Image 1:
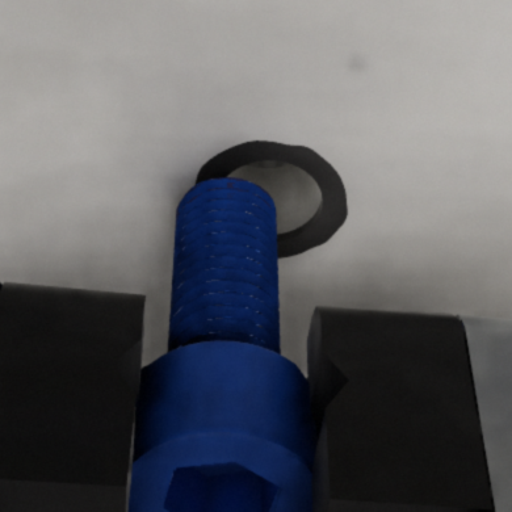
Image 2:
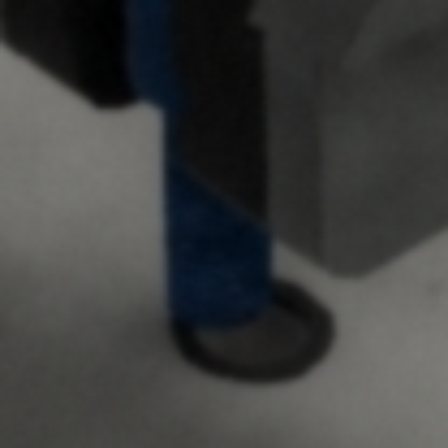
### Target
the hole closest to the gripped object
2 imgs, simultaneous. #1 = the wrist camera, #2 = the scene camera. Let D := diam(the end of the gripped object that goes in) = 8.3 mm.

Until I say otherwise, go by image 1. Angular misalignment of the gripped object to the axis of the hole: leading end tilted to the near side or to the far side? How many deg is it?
0°
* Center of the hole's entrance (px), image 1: [268, 202]
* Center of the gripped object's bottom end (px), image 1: [226, 211]
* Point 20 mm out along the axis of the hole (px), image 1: [272, 386]
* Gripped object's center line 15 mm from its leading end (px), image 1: [222, 345]
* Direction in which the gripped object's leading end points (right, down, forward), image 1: [0.00, -0.60, 0.80]
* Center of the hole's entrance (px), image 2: [251, 327]
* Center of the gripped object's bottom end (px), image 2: [218, 297]
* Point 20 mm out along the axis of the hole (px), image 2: [255, 108]
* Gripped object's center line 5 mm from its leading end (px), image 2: [218, 246]
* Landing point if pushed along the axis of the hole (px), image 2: [218, 308]
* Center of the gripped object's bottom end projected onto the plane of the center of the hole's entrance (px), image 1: [226, 203]
